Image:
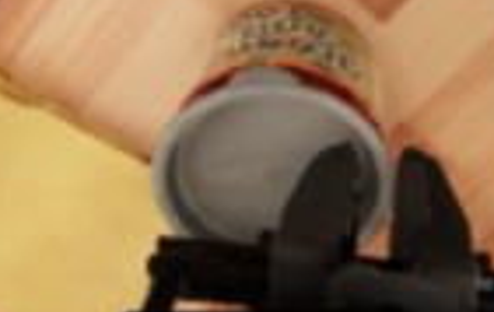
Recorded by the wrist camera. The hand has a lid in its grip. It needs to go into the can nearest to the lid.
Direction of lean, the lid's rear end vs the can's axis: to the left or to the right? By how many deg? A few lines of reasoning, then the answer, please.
Leading end at [274, 173]
10 mm back along its center line: [271, 196]
If it were straight, that would be at [271, 193]
The difference has a component of 0.6 px to the right
At about 3.75 px/mm, that's 0.6 / 3.75 = 0.2 mm
Its rear end leans asin(0.2 / 10) = 1° that way, so its leading end points to the left
Final answer: Right, 1 degree

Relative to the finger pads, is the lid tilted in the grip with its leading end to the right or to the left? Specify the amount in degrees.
Hard to tell from this view: somewhere between 23 degrees left and 10 degrees right. I'd look again from closer, or from another side.

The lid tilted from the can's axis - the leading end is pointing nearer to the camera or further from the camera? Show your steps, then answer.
If it were straight, the lid would be seen about 33° from end-on
It's seen about 38° from end-on
Its rear end leans 38 - 33 = 5° further from the camera, so its leading end points nearer to the camera
Final answer: Nearer

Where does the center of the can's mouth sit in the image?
[276, 162]

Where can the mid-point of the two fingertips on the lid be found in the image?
[375, 182]

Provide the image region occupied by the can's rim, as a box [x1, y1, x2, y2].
[170, 65, 382, 248]

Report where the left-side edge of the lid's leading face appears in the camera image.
[174, 159]

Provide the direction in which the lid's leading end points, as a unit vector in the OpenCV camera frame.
[0.03, -0.48, 0.87]

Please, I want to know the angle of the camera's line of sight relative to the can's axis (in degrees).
32 degrees

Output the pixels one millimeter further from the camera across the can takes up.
3.0

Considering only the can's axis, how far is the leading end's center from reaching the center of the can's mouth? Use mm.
5.5 mm

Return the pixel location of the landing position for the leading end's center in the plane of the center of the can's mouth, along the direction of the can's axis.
[276, 162]

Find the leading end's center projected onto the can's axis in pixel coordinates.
[274, 172]
